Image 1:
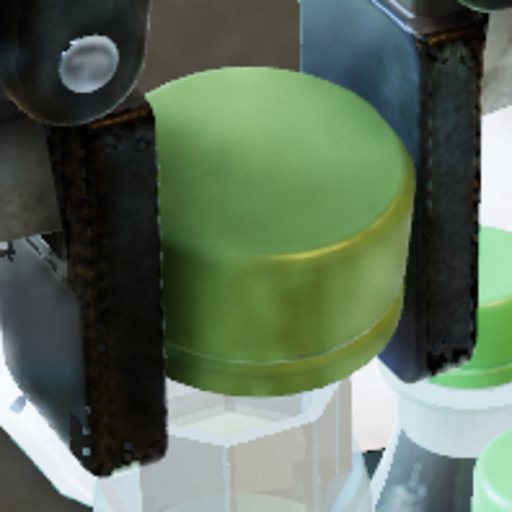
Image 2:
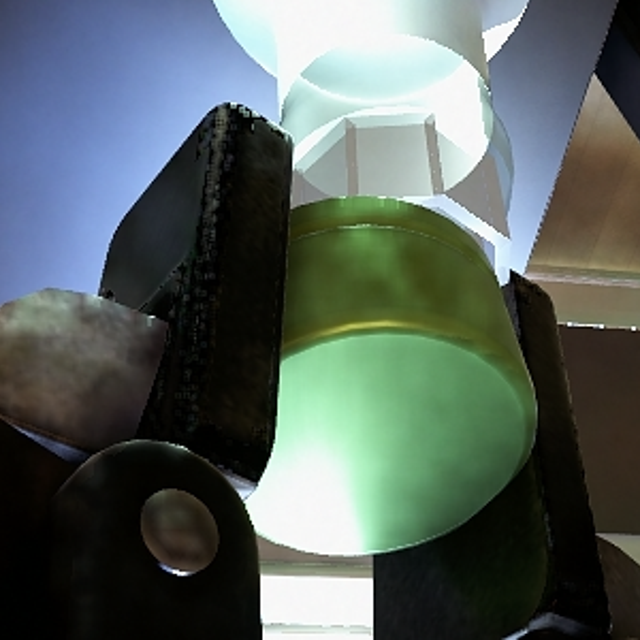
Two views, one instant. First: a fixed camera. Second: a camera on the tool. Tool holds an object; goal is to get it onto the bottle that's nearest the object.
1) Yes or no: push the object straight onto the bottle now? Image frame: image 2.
No. Tilt the object's back end 5 degrees left and 7 degrees farther from the camera, pivoting on its leading end. Shift the object 4.7 mm right. Then push it straight on.
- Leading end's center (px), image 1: (250, 293)
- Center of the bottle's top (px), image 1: (226, 369)
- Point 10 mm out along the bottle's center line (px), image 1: (221, 279)
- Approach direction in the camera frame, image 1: [0.00, 0.83, 0.56]
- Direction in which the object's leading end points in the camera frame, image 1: [-0.09, 0.75, 0.65]
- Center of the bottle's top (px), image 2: (399, 280)
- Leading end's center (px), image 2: (351, 321)
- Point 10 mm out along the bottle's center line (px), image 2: (406, 361)
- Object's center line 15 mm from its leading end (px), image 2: (370, 442)
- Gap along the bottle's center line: 5.5 mm
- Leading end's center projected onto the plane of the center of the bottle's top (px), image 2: (349, 278)
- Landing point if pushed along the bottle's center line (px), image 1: (252, 342)
